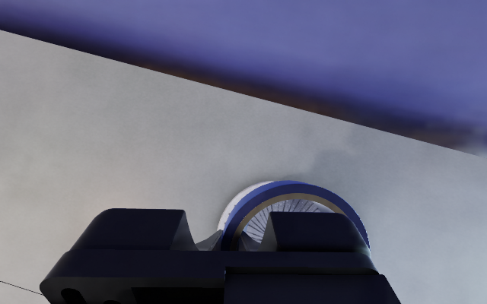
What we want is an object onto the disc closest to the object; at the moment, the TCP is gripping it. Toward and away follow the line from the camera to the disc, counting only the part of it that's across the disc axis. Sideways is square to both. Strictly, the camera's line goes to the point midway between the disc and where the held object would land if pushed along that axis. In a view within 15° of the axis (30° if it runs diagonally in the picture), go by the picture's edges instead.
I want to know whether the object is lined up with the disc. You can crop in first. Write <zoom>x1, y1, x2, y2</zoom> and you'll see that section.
<zoom>170, 64, 410, 304</zoom>
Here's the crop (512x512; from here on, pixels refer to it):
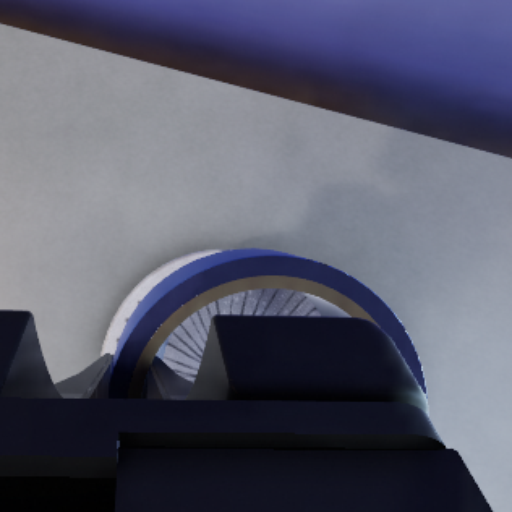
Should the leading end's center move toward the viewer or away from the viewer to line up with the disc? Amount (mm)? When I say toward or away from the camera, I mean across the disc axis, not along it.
1.4 mm away
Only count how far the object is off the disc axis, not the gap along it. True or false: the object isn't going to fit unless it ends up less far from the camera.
False
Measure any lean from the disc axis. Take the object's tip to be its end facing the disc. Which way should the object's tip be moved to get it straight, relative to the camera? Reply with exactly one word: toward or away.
away
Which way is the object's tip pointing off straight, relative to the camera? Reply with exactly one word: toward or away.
toward
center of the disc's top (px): [227, 380]
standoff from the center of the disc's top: 21.3 mm
